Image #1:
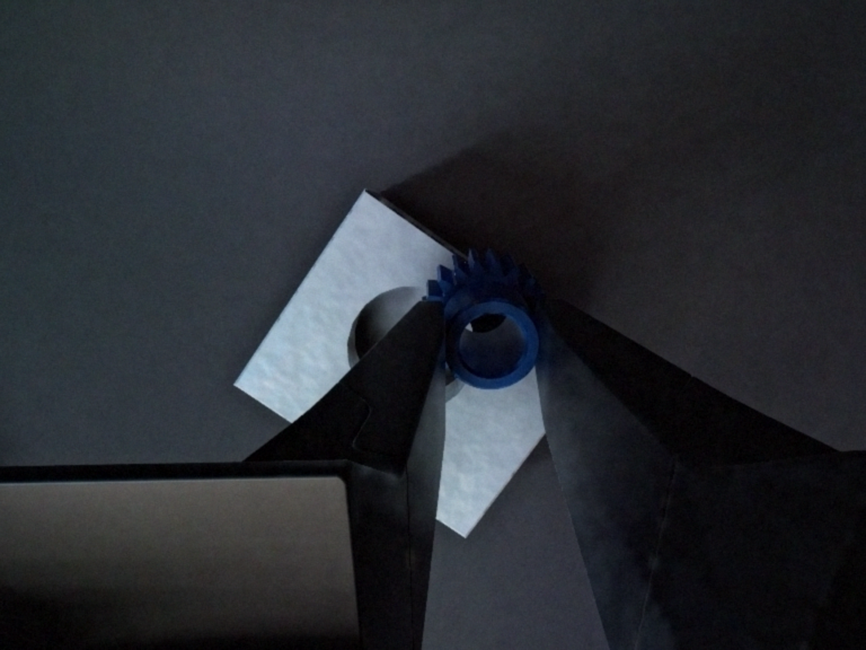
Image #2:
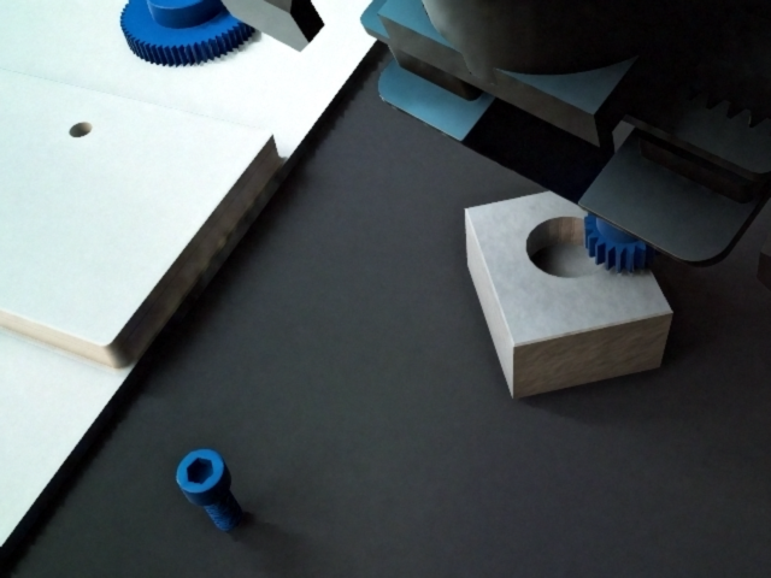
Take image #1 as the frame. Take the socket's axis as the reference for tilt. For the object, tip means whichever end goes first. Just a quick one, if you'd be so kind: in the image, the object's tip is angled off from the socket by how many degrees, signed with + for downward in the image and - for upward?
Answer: -10.1°
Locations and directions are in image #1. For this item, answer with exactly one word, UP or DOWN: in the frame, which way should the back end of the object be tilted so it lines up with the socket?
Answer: UP
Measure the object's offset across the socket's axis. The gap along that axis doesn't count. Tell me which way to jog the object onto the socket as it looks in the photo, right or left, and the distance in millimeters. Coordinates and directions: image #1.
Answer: Left, 13.1 millimeters
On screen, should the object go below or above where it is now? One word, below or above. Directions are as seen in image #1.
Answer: below
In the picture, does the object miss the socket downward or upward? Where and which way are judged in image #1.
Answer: It misses upward in the picture.
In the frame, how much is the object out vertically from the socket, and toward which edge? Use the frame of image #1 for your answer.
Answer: 9.1 mm, toward the top edge
